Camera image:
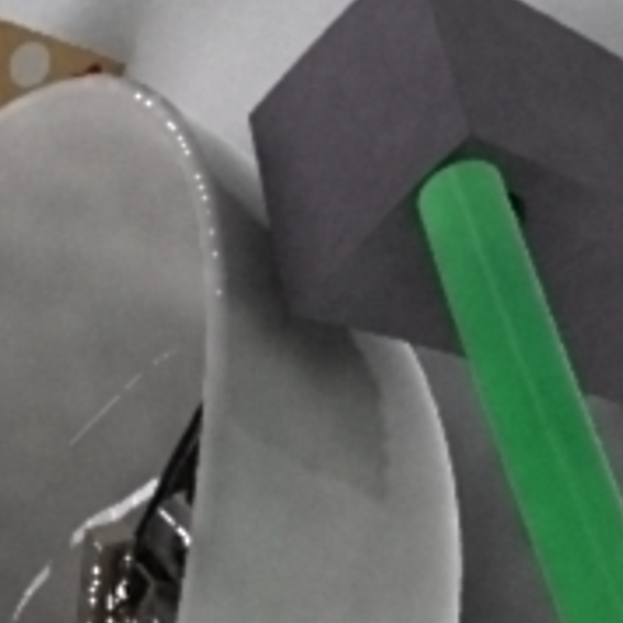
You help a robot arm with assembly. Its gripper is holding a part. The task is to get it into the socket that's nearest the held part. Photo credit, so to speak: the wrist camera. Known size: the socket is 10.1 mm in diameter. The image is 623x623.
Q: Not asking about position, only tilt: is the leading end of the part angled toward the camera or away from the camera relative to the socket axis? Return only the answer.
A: away
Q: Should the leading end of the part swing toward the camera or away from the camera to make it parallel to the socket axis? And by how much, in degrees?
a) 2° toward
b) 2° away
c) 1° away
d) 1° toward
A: a
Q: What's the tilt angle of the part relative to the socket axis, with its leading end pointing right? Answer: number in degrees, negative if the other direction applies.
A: -1
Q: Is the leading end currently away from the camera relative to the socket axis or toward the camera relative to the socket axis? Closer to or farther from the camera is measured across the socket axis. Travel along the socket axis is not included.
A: toward
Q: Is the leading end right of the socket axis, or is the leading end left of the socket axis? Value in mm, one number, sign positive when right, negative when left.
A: -1
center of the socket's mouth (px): (478, 225)
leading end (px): (459, 191)
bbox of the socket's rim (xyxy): [429, 190, 526, 260]
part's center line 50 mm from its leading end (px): (603, 583)
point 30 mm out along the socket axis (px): (551, 438)
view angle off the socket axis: 48°
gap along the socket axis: 2 mm
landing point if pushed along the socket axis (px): (455, 177)
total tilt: 2°
